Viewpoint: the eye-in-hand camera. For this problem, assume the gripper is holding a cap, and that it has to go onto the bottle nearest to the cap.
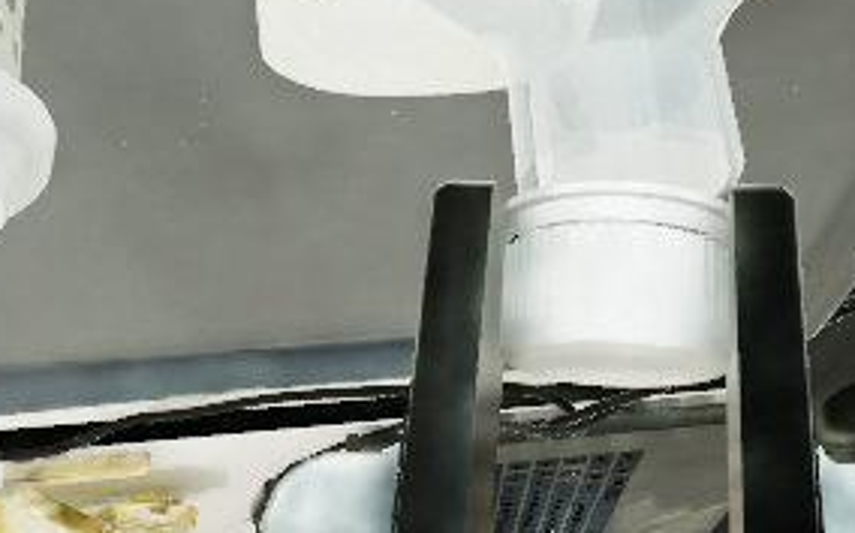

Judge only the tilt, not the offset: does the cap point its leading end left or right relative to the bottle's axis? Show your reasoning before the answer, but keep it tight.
Leading end at (621, 217)
10 mm back along its center line: (618, 306)
If it were straight, that would be at (634, 302)
The difference has a component of 16.8 px left
At about 9.29 px/mm, that's 16.8 / 9.29 = 1.8 mm
Its tail end leans asin(1.8 / 10) = 10° that way, so its leading end points right
Answer: right

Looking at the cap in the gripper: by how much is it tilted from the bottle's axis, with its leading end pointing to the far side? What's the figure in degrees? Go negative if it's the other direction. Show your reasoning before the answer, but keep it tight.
If it were straight, the cap would be seen about 65° from end-on
It's seen about 72° from end-on
Its tail end leans 72 - 65 = 7° to the far side, so its leading end points to the near side
Answer: -7

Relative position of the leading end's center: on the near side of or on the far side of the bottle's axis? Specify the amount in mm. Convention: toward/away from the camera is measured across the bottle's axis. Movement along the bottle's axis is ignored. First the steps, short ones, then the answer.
Leading end at (621, 217), bottle at (636, 187)
Gap along the axis ≈ 5.2 mm
Pushed straight on, it lands at (614, 176)
Its miss has a component of 14.0 px to the near side
Scale that way ≈ 3.89 px/mm
Offset = 14.0 / 3.89 = 3.6 mm
Answer: 3.6 mm to the near side
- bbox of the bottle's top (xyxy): [541, 140, 730, 228]
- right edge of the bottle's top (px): (731, 172)
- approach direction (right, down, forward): [-0.12, -0.84, 0.53]
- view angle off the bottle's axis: 64°
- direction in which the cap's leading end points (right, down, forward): [0.05, -0.90, 0.43]
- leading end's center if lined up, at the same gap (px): (642, 227)
